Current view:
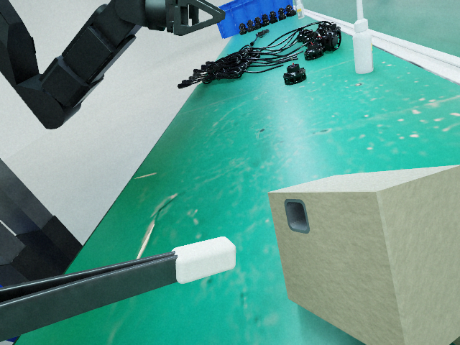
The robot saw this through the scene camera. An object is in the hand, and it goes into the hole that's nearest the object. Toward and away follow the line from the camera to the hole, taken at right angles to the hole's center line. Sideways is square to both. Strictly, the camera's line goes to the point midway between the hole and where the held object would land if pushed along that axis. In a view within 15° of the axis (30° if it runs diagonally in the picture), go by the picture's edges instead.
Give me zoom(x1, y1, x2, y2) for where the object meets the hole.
zoom(160, 115, 390, 345)
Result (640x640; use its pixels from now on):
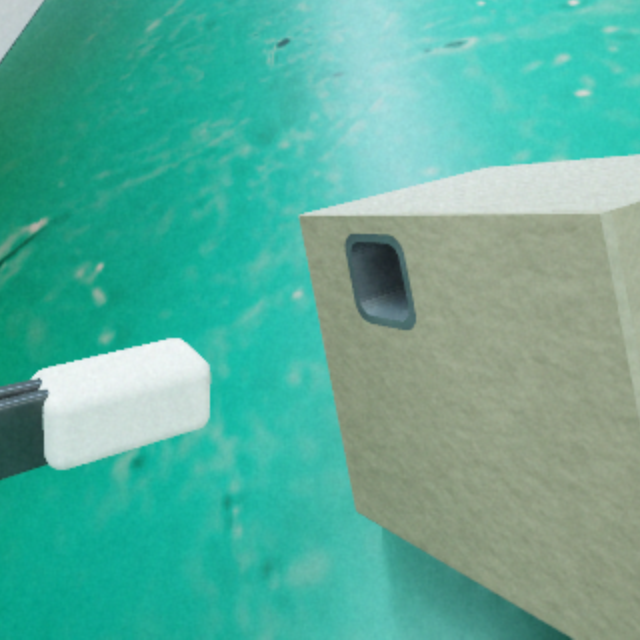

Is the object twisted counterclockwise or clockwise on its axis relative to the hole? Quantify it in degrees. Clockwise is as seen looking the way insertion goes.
Clockwise, 16.7°

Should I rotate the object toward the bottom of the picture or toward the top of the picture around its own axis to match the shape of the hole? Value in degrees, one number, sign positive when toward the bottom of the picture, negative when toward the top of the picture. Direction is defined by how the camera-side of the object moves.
-16.7

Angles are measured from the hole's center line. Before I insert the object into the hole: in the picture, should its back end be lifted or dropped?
Dropped

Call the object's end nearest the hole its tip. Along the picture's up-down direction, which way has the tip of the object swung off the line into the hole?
Downward

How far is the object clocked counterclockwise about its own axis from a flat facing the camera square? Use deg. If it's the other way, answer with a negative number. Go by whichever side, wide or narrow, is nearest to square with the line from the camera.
-33.3

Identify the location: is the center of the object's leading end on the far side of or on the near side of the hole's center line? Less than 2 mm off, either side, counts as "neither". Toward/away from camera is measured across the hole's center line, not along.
Near side

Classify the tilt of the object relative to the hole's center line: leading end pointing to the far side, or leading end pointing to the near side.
Far side

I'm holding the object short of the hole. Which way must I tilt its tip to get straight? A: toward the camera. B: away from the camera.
A
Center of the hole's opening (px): (378, 280)
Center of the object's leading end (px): (197, 379)
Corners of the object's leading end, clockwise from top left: (181, 330), (216, 361), (215, 430), (180, 394)
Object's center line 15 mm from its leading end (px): (74, 412)
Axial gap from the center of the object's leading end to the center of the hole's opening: 30.7 mm
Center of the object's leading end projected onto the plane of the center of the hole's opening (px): (402, 309)
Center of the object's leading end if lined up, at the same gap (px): (178, 342)
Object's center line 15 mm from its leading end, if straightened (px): (73, 421)
